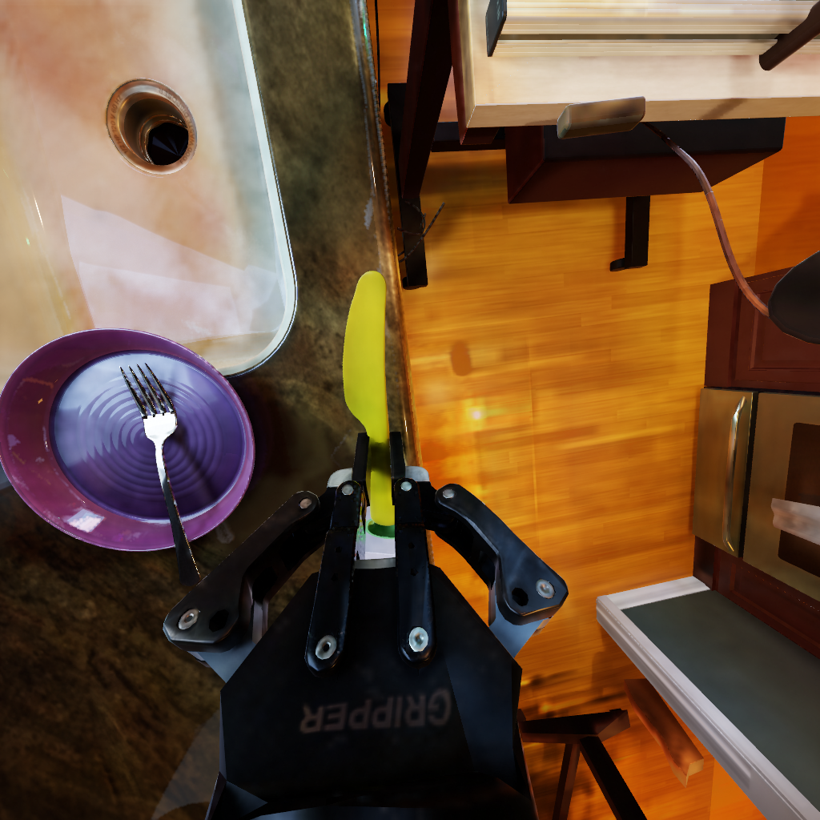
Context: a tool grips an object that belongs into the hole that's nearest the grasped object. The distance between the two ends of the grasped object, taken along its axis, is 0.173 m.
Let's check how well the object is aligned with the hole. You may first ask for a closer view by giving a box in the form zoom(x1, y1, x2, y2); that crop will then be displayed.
zoom(330, 440, 460, 570)
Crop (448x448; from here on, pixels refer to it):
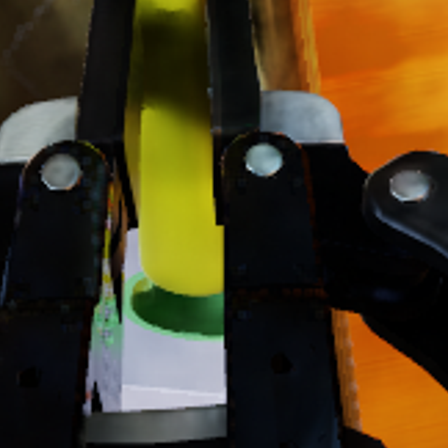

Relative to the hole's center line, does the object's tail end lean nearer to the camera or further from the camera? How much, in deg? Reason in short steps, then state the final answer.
If it were straight, the object would be seen about 33° from end-on
It's seen about 34° from end-on
Its tail end leans 34 - 33 = 1° further from the camera, so its leading end points nearer to the camera
So: further, 1 degree

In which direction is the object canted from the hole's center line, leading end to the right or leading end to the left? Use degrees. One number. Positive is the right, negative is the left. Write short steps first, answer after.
Leading end at (196, 289)
50 mm back along its center line: (183, 131)
If it were straight, that would be at (218, 137)
The difference has a component of 35.3 px to the left
At about 5.27 px/mm, that's 35.3 / 5.27 = 6.7 mm
Its tail end leans asin(6.7 / 50) = 8° that way, so its leading end points to the right
So: 8

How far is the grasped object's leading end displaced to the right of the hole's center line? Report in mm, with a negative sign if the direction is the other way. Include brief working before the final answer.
Leading end at (196, 289), hole at (197, 303)
Gap along the axis ≈ 0.3 mm
Pushed straight in, it lands at (196, 290)
Its miss has a component of 2.9 px to the left
Scale that way ≈ 4.58 px/mm
Offset = 2.9 / 4.58 = 0.6 mm
So: -0.6

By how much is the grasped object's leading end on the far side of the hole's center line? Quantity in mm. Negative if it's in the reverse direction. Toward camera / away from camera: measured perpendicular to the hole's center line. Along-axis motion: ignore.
3.1

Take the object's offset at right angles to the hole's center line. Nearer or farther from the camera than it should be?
farther
